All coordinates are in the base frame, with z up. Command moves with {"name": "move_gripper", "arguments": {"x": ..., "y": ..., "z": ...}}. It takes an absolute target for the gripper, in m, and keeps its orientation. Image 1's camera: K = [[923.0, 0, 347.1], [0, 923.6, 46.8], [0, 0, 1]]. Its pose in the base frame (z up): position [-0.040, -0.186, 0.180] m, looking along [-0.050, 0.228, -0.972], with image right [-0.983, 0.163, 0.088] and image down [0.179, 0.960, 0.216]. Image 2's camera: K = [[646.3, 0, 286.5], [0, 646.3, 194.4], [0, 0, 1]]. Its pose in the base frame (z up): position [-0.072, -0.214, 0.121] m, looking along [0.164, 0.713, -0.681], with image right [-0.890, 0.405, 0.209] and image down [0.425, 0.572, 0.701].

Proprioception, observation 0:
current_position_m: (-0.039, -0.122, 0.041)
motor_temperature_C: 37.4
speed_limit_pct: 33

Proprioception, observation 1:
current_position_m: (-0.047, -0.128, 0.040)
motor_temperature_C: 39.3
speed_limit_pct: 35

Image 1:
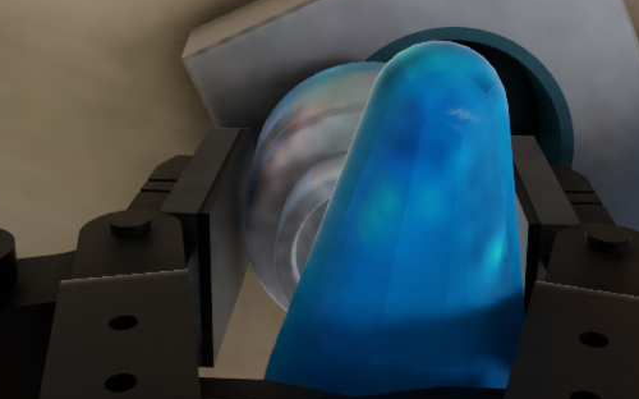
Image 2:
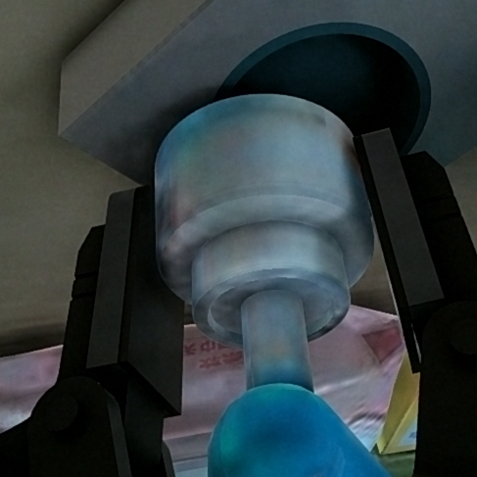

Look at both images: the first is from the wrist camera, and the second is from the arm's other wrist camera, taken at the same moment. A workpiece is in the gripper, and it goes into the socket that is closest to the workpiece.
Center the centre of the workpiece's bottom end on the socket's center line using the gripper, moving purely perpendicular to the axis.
{"name": "move_gripper", "arguments": {"x": -0.062, "y": -0.127, "z": 0.040}}

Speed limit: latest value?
35%

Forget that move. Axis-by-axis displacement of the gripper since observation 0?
(-0.008, -0.006, -0.001)
